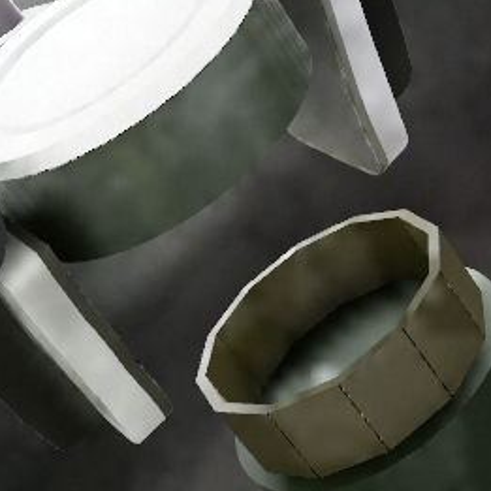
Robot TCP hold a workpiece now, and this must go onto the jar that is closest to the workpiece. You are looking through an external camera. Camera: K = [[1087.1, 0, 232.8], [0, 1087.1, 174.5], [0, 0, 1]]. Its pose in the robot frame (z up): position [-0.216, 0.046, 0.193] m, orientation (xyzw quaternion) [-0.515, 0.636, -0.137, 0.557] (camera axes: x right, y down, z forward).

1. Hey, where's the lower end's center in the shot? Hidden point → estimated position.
[163, 138]

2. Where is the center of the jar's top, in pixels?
[314, 304]

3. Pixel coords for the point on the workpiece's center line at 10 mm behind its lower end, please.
[114, 73]

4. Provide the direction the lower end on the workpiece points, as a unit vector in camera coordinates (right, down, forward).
[0.52, 0.72, 0.47]

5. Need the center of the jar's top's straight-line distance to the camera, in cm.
13.8 cm

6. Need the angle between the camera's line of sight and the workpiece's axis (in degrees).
66

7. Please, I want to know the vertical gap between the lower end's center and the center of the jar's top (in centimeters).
2.88

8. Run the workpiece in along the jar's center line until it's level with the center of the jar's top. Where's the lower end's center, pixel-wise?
[297, 312]

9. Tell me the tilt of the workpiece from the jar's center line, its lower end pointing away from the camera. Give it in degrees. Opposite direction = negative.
8

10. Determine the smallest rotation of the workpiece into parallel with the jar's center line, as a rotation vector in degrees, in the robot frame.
[-5, 7, 0]

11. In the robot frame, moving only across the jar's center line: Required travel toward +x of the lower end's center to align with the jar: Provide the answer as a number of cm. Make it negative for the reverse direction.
-0.01

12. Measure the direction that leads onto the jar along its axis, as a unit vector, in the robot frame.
[0.00, 0.00, -1.00]

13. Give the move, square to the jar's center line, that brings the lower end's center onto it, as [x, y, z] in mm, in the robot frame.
[-0.1, -2.5, 0.0]

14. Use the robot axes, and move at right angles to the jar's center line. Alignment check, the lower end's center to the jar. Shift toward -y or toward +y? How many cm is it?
0.25 cm -y

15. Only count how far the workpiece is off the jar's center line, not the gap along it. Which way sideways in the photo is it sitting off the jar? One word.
left

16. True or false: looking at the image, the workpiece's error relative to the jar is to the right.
False

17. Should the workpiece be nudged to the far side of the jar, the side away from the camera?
No

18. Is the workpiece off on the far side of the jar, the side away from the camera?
Yes
